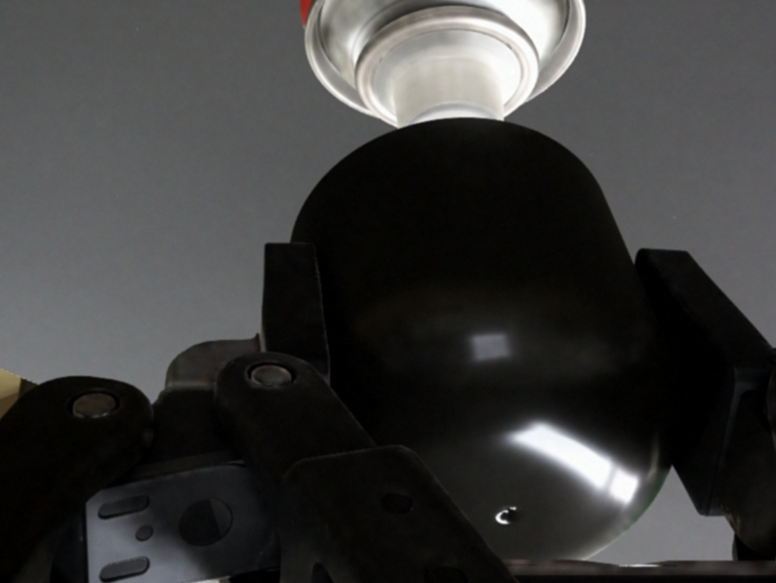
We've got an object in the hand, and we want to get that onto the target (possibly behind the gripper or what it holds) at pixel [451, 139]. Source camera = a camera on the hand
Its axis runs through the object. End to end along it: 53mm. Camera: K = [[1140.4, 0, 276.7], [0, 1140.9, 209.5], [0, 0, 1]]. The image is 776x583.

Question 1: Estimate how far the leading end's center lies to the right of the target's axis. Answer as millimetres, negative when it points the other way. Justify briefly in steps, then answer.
Leading end at [449, 256], target at [451, 139]
Gap along the axis ≈ 21.7 mm
Pushed straight on, it lands at [440, 149]
Its miss has a component of 11.4 px to the left
Scale that way ≈ 5.91 px/mm
Offset = 11.4 / 5.91 = 1.9 mm
Final answer: -1.9
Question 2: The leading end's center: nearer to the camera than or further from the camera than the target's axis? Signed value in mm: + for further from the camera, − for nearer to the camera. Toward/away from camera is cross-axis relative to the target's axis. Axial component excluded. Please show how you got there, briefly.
Leading end at [449, 256], target at [451, 139]
Gap along the axis ≈ 21.7 mm
Pushed straight on, it lands at [440, 149]
Its miss has a component of 9.0 px further from the camera
Scale that way ≈ 3.51 px/mm
Offset = 9.0 / 3.51 = 2.6 mm
Final answer: +2.6
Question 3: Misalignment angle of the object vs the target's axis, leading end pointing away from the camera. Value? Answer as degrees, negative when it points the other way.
+21
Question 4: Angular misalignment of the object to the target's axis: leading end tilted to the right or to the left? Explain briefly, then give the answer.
Leading end at [449, 256]
50 mm back along its center line: [504, 495]
If it were straight, that would be at [473, 567]
The difference has a component of 36.0 px to the right
At about 7.72 px/mm, that's 36.0 / 7.72 = 4.7 mm
Its back end leans asin(4.7 / 50) = 5° that way, so its leading end points to the left
Final answer: left
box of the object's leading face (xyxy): [288, 116, 610, 375]
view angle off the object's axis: 38°
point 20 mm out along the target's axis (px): [459, 238]
